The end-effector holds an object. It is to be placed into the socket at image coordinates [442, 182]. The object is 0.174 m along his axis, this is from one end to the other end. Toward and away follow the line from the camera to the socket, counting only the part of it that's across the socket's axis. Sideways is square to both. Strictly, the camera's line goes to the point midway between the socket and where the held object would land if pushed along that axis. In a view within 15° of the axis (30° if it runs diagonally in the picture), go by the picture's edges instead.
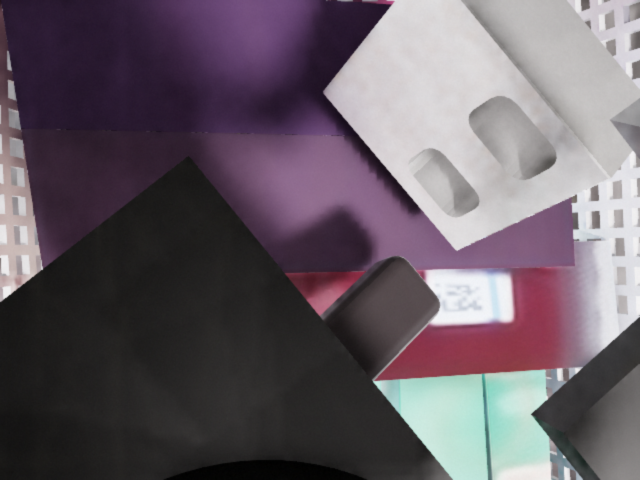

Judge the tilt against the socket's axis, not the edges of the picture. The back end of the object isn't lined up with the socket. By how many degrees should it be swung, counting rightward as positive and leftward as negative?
+2°
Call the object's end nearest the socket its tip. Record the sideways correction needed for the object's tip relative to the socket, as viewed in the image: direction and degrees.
Left, 2°
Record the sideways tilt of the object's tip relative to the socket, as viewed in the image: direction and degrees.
Right, 2°
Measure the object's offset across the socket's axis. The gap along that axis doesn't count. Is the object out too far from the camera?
Yes
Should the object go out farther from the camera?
No
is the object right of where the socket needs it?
yes
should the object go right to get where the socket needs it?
no
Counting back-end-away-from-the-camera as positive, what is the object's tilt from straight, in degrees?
2 degrees
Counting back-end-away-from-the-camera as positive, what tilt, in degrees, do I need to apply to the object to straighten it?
-2 degrees
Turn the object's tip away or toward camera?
away
